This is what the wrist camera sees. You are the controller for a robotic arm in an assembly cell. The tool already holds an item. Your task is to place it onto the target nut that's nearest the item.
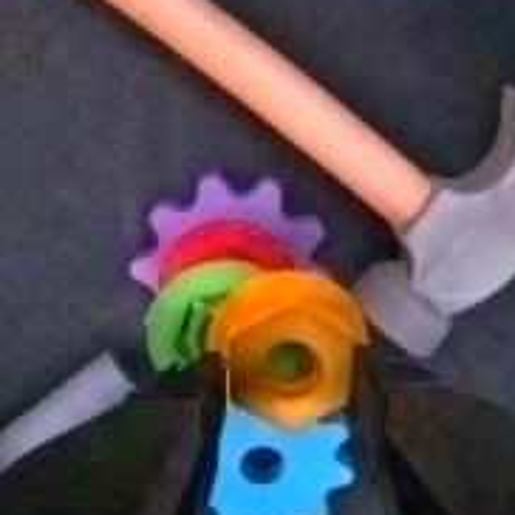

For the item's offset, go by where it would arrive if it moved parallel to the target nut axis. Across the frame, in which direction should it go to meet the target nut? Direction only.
left

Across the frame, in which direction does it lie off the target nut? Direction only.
right

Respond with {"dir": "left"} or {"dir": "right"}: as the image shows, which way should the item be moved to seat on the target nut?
{"dir": "left"}
